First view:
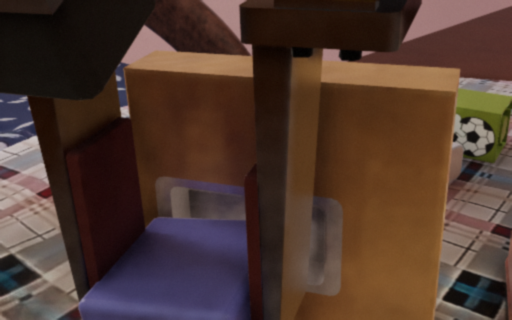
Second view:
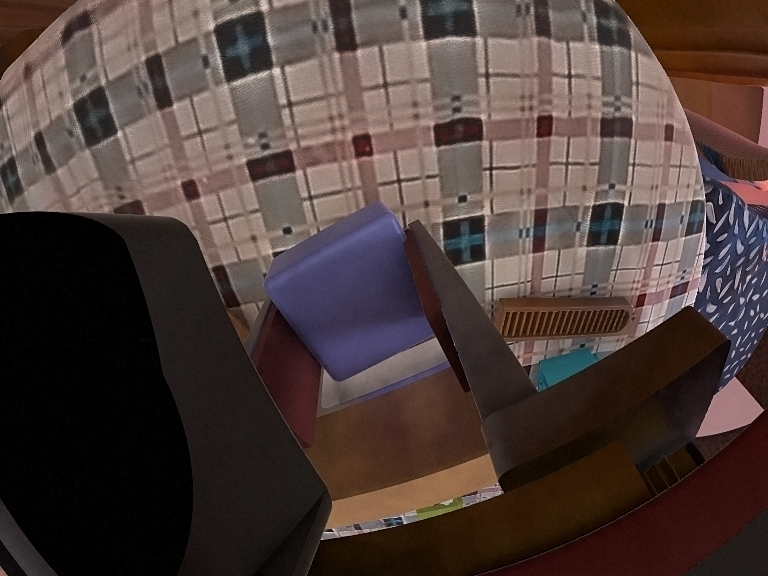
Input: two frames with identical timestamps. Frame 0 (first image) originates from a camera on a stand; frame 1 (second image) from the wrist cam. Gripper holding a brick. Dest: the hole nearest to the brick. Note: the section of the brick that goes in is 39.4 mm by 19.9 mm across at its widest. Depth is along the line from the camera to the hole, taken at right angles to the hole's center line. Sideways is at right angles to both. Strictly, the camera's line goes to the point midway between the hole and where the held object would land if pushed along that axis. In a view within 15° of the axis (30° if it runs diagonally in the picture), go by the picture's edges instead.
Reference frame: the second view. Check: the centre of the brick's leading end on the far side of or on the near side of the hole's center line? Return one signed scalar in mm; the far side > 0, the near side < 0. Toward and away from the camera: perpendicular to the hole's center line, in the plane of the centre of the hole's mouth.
0
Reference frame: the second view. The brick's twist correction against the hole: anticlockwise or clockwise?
The twist correction is clockwise.
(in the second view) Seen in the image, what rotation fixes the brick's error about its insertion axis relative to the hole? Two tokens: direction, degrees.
clockwise 7
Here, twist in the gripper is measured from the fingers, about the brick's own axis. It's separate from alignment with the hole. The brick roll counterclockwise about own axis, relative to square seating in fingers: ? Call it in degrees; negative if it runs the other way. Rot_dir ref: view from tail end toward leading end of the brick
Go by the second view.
+8
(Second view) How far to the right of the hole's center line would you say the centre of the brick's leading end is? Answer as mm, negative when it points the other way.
+5
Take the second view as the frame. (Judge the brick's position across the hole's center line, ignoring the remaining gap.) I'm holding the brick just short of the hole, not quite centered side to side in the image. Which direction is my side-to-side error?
Rightward.
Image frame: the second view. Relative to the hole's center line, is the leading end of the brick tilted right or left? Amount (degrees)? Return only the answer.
Left, 1 degree
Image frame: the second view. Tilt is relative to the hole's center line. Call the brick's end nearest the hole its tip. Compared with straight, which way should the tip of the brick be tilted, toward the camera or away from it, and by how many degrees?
Away from the camera, 2°
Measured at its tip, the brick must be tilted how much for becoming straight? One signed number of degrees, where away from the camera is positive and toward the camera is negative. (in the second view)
+2°
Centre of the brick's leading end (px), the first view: [224, 247]
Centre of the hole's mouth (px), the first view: [245, 235]
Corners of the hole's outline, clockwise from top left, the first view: [169, 185], [325, 206], [324, 287], [177, 261]
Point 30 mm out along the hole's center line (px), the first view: [202, 300]
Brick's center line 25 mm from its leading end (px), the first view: [184, 304]
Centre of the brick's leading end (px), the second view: [387, 341]
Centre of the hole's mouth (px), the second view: [380, 359]
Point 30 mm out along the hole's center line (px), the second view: [333, 290]
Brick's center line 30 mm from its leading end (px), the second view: [340, 266]
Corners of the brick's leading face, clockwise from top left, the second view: [333, 351], [431, 299], [450, 328], [337, 386]
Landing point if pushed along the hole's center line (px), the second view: [392, 350]
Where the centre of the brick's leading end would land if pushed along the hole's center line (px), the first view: [230, 238]
